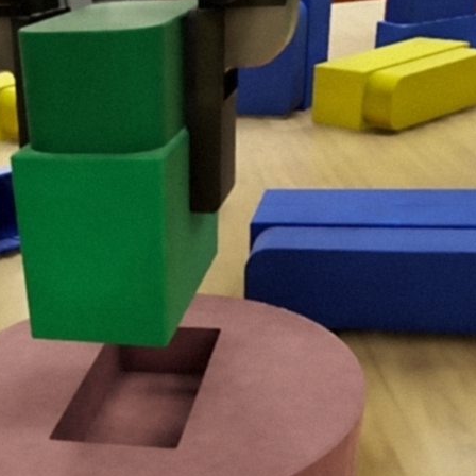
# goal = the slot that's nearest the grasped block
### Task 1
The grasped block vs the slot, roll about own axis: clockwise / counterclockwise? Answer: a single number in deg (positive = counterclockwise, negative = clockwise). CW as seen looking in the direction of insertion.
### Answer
0
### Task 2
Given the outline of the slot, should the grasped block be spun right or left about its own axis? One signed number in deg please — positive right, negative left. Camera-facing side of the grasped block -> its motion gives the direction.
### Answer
0
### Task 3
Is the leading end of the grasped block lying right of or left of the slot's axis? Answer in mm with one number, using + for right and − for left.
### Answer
-0.6
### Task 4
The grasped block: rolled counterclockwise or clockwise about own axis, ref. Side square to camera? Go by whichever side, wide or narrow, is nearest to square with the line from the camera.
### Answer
clockwise
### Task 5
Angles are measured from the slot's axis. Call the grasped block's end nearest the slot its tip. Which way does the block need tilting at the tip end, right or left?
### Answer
Right
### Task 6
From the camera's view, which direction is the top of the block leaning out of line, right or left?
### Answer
Right
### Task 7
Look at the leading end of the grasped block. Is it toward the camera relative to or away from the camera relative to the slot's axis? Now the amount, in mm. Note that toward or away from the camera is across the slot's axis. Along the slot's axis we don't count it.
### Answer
0.0 mm
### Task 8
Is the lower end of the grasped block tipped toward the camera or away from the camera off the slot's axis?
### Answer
toward
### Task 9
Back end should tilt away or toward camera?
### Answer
toward
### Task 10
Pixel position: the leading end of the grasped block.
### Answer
(133, 291)
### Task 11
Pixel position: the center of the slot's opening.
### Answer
(142, 379)
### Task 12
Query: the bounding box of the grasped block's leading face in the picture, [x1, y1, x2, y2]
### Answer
[30, 248, 218, 347]
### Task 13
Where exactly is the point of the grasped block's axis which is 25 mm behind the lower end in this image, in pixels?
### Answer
(129, 184)
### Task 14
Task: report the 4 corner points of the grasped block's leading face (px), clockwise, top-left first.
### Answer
(108, 248), (218, 252), (166, 347), (30, 338)
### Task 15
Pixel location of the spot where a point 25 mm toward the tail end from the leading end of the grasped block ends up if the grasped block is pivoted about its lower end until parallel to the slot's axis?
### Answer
(125, 185)
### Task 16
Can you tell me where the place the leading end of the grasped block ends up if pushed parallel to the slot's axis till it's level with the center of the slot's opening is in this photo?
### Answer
(140, 379)
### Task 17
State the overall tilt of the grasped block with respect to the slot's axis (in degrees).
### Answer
3°
